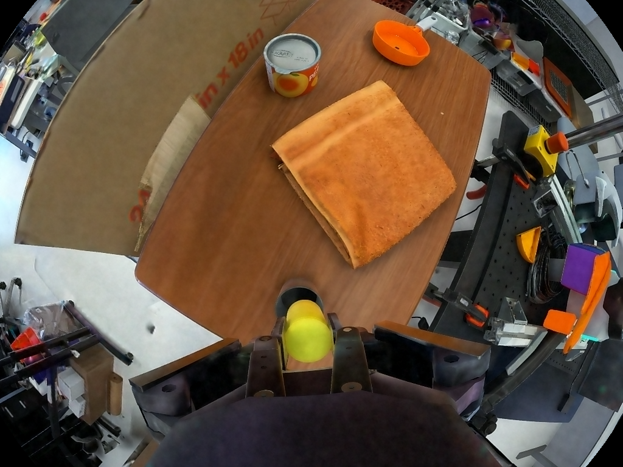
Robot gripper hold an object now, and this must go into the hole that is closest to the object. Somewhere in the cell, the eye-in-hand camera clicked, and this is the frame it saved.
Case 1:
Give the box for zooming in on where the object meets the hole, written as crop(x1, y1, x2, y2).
crop(250, 260, 360, 370)
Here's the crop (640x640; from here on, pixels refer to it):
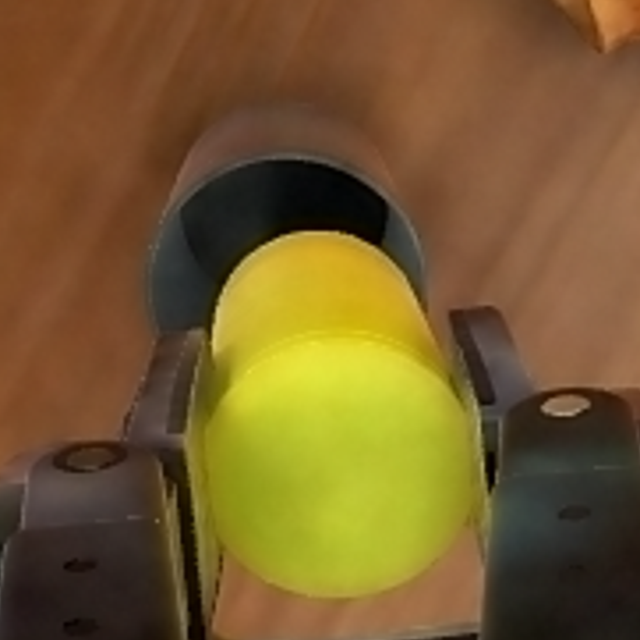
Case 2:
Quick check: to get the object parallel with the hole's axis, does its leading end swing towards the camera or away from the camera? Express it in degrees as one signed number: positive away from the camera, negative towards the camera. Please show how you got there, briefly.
Leading end at (317, 330)
50 mm back along its center line: (334, 445)
If it were straight, that would be at (330, 459)
The difference has a component of 13.1 px towards the camera
At about 8.25 px/mm, that's 13.1 / 8.25 = 1.6 mm
Its rear end leans asin(1.6 / 50) = 2° that way, so its leading end points away from the camera
Final answer: -2
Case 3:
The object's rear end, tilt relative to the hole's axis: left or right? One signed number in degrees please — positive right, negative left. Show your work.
Leading end at (317, 330)
50 mm back along its center line: (334, 445)
If it were straight, that would be at (330, 459)
The difference has a component of 5.5 px right
At about 9.09 px/mm, that's 5.5 / 9.09 = 0.6 mm
Its rear end leans asin(0.6 / 50) = 1° that way, so its leading end points left
Final answer: 1
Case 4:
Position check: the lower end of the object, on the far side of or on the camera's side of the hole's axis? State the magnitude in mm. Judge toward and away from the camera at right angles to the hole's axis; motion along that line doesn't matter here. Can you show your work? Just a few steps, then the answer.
Leading end at (317, 330), hole at (286, 290)
Gap along the axis ≈ 15.4 mm
Pushed straight in, it lands at (314, 301)
Its miss has a component of 11.9 px away from the camera
Scale that way ≈ 6.21 px/mm
Offset = 11.9 / 6.21 = 1.9 mm
Final answer: far side, 1.9 mm
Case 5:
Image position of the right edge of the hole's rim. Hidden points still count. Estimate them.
(421, 282)
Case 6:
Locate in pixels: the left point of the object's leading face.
(214, 335)
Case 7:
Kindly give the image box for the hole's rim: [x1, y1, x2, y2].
[152, 159, 421, 416]
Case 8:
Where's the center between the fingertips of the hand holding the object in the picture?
(336, 407)
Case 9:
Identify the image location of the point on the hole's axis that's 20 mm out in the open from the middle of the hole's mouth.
(287, 328)
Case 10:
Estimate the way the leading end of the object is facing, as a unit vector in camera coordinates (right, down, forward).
[-0.07, 0.07, 1.00]
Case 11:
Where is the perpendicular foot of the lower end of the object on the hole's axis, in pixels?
(287, 319)
